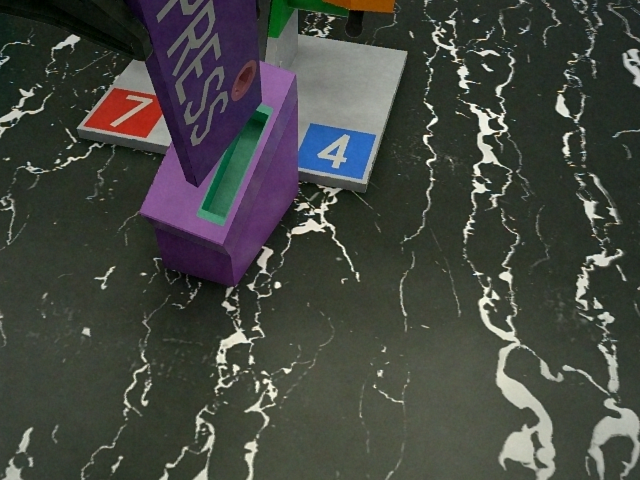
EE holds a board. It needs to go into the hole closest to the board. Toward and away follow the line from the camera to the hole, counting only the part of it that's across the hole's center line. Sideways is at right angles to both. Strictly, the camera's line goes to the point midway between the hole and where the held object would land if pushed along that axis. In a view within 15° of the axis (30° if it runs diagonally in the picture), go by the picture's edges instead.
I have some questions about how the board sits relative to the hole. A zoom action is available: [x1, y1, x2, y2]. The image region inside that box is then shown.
[80, 0, 400, 320]
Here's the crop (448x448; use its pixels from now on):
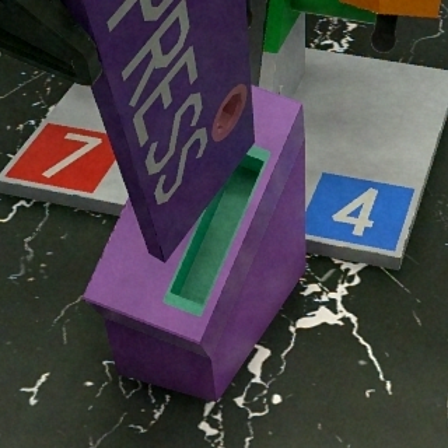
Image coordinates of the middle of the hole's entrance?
(217,225)
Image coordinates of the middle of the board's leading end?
(203,196)
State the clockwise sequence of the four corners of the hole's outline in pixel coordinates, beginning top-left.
(232,149), (264,161), (202,305), (169,292)
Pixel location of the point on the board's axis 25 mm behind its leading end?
(195,152)
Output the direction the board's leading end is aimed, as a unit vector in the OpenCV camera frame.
[-0.05, 0.33, 0.94]
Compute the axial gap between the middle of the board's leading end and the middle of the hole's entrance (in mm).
33.6
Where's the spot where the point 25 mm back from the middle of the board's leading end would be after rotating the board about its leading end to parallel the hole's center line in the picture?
(190,164)
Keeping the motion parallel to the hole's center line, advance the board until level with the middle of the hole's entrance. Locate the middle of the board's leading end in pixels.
(217,231)
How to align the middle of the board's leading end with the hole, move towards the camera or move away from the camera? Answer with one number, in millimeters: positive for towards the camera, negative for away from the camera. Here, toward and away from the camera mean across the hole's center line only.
-1.6
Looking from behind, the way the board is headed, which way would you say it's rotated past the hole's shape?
Clockwise.
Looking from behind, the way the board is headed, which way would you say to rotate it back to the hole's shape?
Counterclockwise.
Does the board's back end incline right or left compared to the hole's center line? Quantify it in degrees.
5 deg right
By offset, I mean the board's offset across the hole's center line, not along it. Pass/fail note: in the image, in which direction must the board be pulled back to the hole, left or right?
Right
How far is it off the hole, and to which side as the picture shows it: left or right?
0.8 mm to the left
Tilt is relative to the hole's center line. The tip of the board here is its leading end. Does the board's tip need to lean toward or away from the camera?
It needs to lean away from the camera.
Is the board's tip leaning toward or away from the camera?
It's leaning toward the camera.
